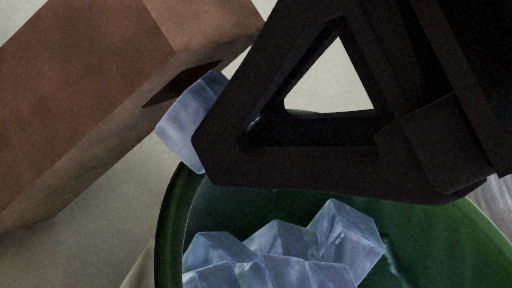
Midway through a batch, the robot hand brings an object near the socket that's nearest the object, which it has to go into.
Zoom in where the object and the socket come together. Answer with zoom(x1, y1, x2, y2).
zoom(90, 0, 250, 160)
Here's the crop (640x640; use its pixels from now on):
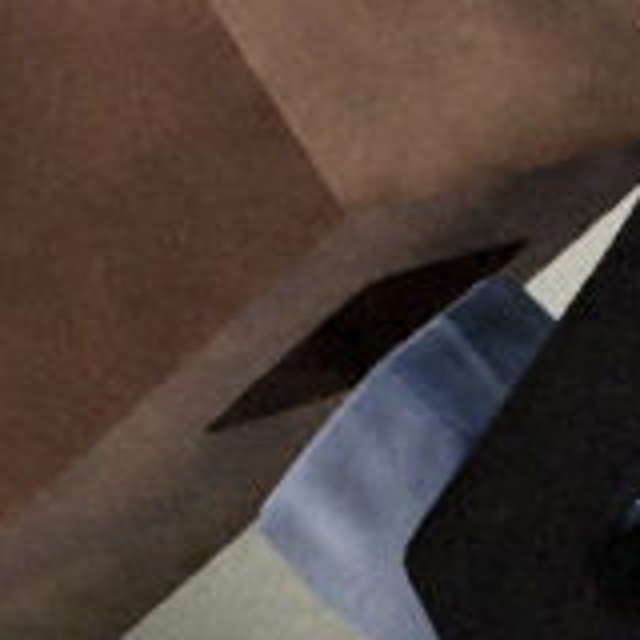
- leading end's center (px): (368, 389)
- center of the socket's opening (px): (367, 335)
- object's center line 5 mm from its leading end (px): (422, 443)
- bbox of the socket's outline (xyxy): [190, 233, 542, 439]
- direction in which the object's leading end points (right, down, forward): [-0.71, -0.70, 0.03]
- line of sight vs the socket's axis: 77 degrees
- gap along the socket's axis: 3.6 mm
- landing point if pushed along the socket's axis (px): (339, 343)
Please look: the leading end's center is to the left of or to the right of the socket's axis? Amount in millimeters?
left, 1.8 mm
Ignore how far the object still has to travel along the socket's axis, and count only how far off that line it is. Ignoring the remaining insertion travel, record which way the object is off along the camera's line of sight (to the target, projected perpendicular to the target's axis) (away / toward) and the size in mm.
Toward, 2.6 mm
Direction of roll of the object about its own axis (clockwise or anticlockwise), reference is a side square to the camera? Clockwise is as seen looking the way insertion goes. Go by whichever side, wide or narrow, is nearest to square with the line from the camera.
anticlockwise
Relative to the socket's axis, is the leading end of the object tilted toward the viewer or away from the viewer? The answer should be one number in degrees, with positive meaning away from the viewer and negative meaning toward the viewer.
-8
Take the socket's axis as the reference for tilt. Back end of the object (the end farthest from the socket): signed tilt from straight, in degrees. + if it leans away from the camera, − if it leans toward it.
8°
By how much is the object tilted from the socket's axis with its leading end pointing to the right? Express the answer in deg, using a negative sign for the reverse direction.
-12
